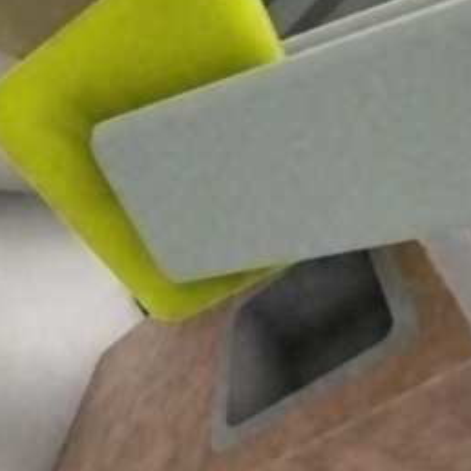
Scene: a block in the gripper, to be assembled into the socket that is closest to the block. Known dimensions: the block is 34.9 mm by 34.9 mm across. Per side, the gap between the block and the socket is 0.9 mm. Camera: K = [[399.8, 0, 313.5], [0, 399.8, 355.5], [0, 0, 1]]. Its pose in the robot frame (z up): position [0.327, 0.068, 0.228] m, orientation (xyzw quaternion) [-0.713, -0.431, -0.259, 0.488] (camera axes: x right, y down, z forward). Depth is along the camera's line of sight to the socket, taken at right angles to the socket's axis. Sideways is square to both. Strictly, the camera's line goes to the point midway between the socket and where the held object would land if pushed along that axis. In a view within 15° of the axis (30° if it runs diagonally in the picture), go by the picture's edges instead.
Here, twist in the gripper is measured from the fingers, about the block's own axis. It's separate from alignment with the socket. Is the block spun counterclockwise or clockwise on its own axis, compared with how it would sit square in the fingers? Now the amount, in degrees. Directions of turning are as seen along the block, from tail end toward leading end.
2° counterclockwise
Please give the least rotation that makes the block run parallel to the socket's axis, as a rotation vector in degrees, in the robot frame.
[7, -8, 7]
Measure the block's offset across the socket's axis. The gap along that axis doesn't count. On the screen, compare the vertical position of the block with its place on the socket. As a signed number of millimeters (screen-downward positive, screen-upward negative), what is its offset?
-5.5 mm
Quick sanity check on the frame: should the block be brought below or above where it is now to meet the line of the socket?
Below
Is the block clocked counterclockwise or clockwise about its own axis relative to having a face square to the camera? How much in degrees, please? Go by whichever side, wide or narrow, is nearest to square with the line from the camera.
15° clockwise
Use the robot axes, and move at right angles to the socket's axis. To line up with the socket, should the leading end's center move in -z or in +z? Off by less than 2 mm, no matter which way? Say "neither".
-z
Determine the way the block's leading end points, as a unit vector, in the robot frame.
[0.80, 0.58, -0.19]
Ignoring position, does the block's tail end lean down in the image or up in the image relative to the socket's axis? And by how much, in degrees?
13° up
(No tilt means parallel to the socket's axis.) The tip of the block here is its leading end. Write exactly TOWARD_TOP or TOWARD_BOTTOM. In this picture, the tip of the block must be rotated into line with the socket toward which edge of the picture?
TOWARD_TOP
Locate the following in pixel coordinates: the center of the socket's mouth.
[295, 318]
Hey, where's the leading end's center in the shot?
[261, 245]
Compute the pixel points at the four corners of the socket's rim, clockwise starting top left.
[234, 310], [357, 220], [397, 332], [224, 433]
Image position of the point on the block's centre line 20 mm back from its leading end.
[192, 135]
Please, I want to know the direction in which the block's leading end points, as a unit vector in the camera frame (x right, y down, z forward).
[0.46, 0.69, 0.56]
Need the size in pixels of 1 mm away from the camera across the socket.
2.6
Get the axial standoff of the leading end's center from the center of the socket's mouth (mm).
14.4
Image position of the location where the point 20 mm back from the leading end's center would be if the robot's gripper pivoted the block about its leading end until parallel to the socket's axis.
[171, 154]
